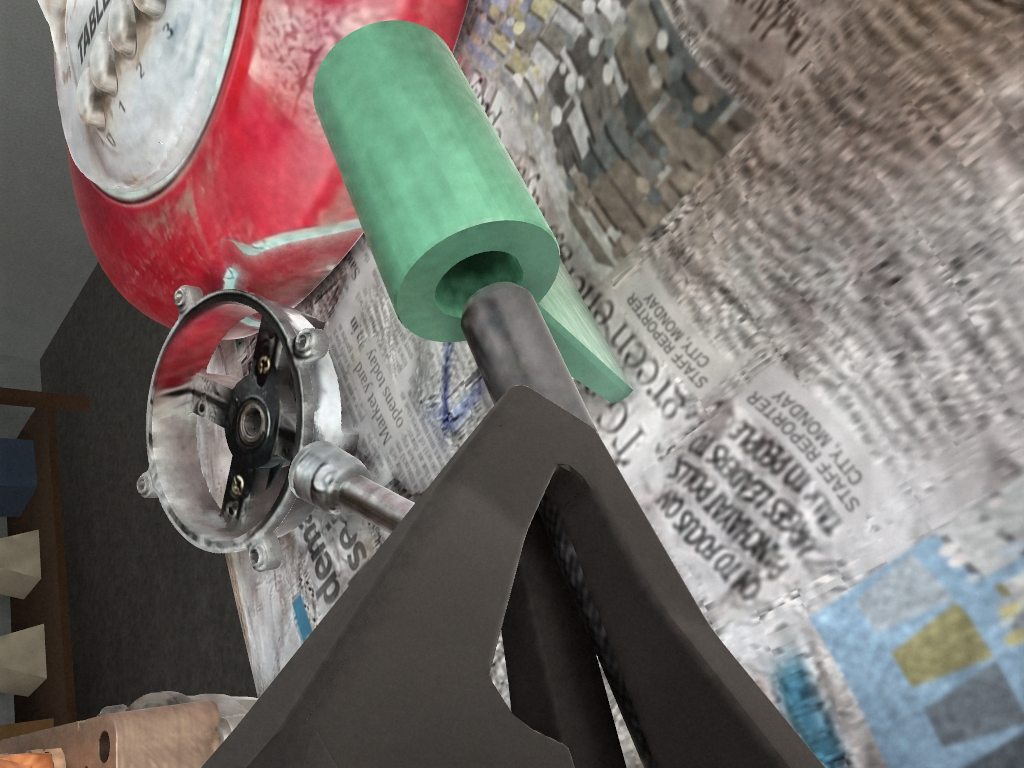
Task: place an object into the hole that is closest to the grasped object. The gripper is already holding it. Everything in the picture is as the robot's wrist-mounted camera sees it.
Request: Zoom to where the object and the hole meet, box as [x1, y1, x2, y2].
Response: [360, 210, 560, 410]
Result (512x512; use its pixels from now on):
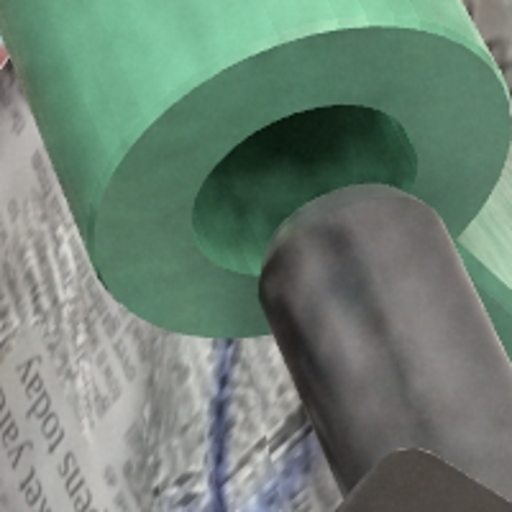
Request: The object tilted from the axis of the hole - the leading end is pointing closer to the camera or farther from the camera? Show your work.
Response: If it were straight, the object would be seen about 54° from end-on
It's seen about 58° from end-on
Its rear end leans 58 - 54 = 4° farther from the camera, so its leading end points closer to the camera
Answer: Closer
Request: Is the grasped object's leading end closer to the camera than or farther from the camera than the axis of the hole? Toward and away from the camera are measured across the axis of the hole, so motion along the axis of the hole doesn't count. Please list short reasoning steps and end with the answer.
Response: Leading end at x=339, y=234, hole at x=307, y=193
Gap along the axis ≈ 2.4 mm
Pushed straight in, it lands at x=326, y=206
Its miss has a component of 20.3 px farther from the camera
Scale that way ≈ 9.56 px/mm
Offset = 20.3 / 9.56 = 2.1 mm
Answer: Farther
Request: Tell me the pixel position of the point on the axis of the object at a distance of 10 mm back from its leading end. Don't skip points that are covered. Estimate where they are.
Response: x=396, y=360
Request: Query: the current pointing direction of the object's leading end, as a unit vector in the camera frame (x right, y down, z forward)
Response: [-0.36, -0.82, 0.45]
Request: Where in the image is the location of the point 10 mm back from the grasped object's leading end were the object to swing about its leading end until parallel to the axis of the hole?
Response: x=397, y=354
